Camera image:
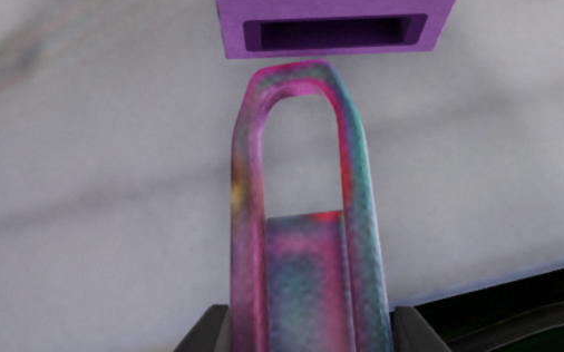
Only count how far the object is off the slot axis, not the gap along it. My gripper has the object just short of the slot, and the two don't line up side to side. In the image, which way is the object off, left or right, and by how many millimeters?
Left, 9 mm
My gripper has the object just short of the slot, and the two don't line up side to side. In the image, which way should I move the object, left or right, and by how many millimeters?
Right, 9 mm
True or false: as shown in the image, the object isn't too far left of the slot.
False
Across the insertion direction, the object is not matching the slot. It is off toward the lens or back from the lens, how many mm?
Back from the lens, 11 mm.
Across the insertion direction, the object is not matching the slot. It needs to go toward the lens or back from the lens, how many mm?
Toward the lens, 11 mm.
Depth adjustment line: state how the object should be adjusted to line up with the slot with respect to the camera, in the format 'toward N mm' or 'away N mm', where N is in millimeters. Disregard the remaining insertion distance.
toward 11 mm
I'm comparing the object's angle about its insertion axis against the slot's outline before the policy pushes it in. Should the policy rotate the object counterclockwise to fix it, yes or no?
No.
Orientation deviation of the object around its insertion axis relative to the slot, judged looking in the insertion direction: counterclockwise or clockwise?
counterclockwise
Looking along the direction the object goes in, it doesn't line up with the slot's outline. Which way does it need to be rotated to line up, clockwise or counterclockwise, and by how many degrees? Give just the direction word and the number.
clockwise 15
